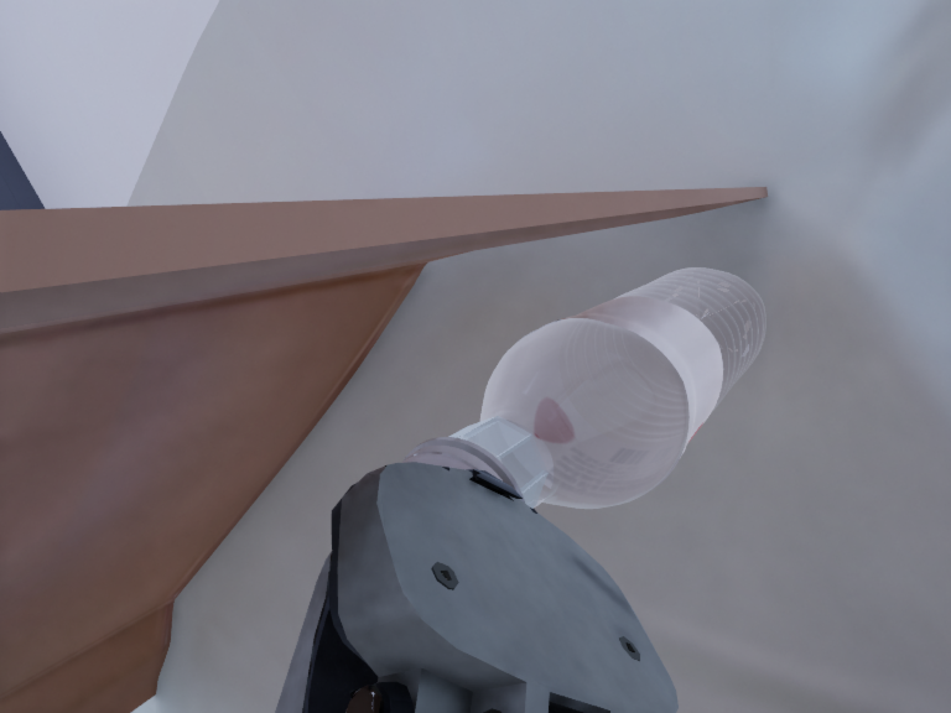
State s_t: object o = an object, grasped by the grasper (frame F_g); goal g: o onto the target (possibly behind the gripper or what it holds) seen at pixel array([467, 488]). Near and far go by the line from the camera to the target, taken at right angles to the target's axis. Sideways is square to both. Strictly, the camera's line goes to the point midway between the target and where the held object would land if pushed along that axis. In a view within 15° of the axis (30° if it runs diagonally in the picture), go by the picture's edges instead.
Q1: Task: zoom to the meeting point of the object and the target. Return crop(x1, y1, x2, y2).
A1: crop(320, 390, 560, 630)
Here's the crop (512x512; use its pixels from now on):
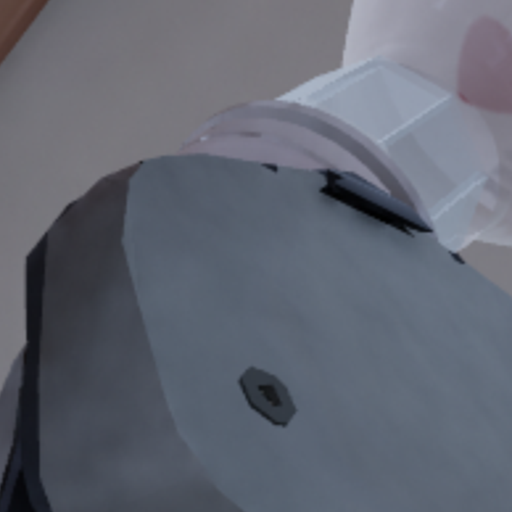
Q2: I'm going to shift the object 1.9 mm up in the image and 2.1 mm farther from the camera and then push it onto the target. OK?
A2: No. Tilt the object's tail end 8° up in the image, pivoting on its leading end. Then make that move, and slide it straight on.
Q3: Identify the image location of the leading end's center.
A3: [301, 240]
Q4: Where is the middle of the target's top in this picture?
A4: [315, 209]
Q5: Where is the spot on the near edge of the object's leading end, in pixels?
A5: [401, 170]
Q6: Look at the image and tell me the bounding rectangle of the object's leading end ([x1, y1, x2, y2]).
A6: [173, 100, 443, 375]
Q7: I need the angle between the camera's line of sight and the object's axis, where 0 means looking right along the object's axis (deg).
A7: 43°
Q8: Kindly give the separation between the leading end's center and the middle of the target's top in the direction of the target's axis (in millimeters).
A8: 7.2 mm
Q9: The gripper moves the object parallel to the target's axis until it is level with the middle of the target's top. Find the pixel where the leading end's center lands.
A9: [336, 215]
